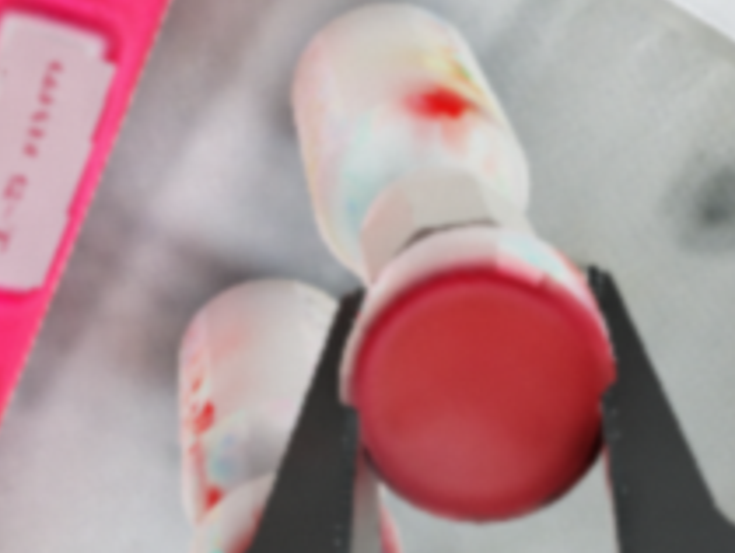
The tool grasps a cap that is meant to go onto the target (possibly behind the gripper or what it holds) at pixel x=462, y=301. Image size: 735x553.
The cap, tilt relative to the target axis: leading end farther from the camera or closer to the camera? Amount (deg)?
18 degrees farther

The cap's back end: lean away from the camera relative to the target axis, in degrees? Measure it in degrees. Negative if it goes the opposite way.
-18

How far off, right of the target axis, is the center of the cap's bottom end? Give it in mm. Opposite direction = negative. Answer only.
0
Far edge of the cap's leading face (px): (518, 467)
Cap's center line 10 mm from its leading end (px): (478, 384)
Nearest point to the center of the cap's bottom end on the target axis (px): (478, 347)
